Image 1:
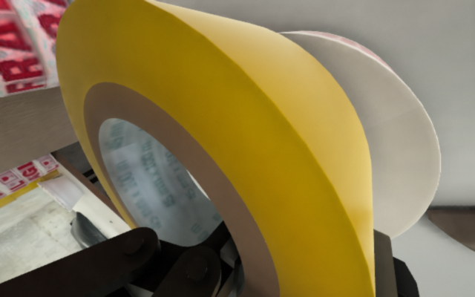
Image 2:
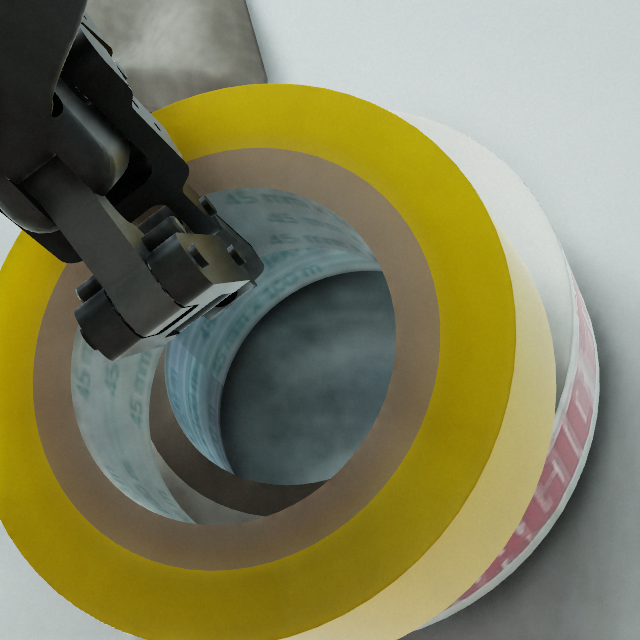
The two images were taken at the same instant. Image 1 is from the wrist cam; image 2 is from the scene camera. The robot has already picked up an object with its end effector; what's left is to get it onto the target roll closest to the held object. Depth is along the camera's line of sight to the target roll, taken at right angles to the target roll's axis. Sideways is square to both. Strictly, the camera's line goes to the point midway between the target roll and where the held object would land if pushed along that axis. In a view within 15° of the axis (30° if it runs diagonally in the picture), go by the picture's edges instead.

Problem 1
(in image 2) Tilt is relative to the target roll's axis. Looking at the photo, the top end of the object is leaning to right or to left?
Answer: left

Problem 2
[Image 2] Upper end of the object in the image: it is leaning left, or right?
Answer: left

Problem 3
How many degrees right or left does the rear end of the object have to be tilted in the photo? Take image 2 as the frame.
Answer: 2° right.

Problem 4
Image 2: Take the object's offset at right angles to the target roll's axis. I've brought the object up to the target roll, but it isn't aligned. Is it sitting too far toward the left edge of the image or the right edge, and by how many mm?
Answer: The right edge, 3 mm

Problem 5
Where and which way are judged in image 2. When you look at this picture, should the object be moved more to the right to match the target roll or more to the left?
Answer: left

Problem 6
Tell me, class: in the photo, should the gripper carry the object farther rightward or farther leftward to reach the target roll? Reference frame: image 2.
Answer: It should carry it farther leftward.

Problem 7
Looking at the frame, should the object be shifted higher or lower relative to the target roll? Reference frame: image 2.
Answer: Higher

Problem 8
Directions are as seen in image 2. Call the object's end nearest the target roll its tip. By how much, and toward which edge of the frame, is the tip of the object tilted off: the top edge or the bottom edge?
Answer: 7° toward the top edge

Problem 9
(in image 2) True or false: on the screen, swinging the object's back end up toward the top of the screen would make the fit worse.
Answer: False
